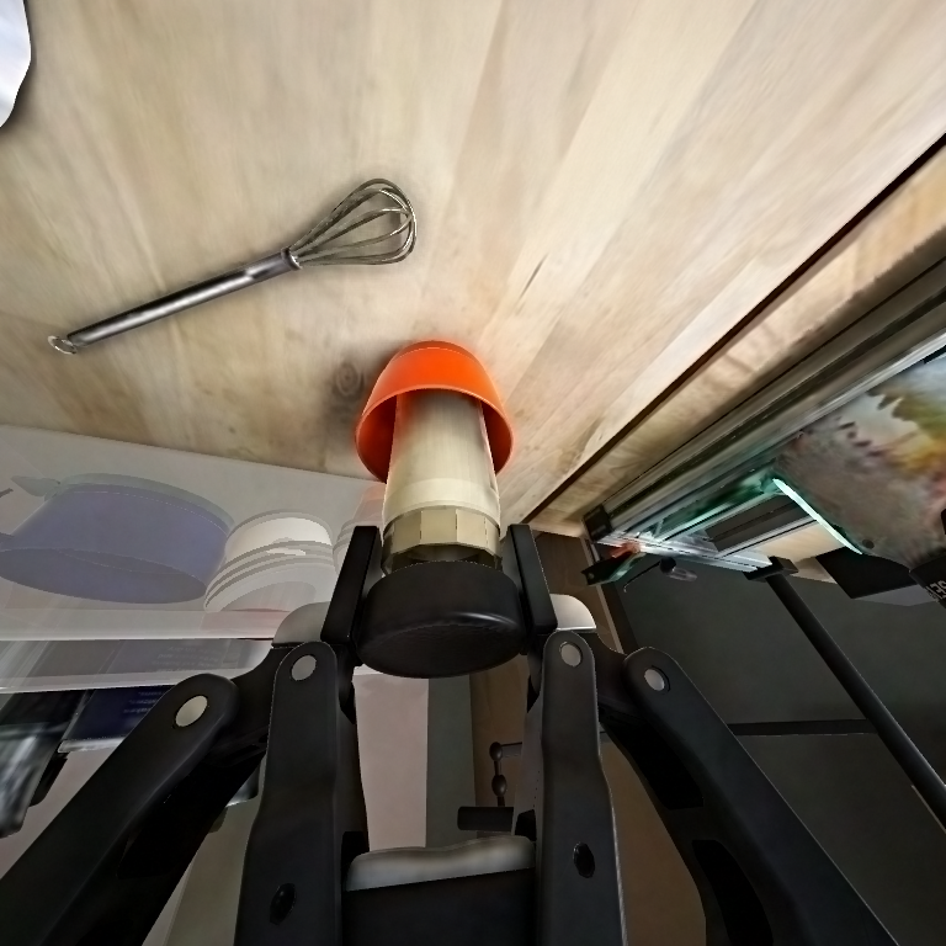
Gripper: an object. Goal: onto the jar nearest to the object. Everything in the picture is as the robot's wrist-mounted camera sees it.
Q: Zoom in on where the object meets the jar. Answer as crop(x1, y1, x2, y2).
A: crop(300, 470, 560, 730)
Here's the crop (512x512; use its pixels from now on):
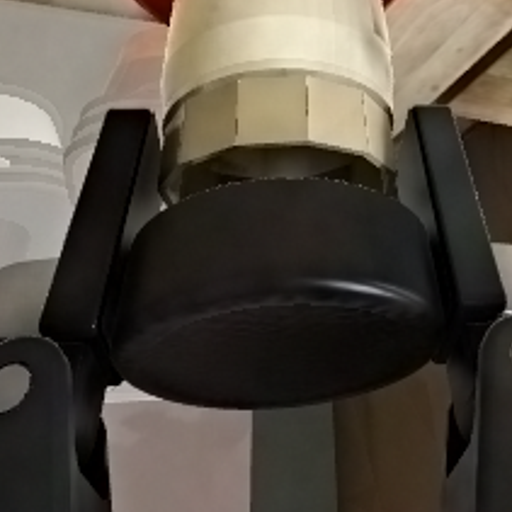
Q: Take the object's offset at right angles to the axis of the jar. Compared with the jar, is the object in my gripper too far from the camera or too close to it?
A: It's too close to the camera.
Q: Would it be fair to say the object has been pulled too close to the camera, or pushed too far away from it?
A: pulled
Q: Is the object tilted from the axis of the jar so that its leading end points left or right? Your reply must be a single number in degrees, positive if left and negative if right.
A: -1
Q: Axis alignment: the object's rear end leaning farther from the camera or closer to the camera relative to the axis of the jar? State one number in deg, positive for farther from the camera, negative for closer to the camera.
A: -9
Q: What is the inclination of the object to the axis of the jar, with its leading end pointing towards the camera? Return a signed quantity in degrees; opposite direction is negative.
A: -9
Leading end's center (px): [282, 257]
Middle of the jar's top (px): [280, 194]
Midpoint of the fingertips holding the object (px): [282, 129]
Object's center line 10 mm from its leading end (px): [282, 322]
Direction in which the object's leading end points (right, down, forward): [-0.07, -0.66, 0.75]
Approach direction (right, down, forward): [-0.08, -0.77, 0.63]
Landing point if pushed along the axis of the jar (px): [281, 189]
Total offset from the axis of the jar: 2.3 mm
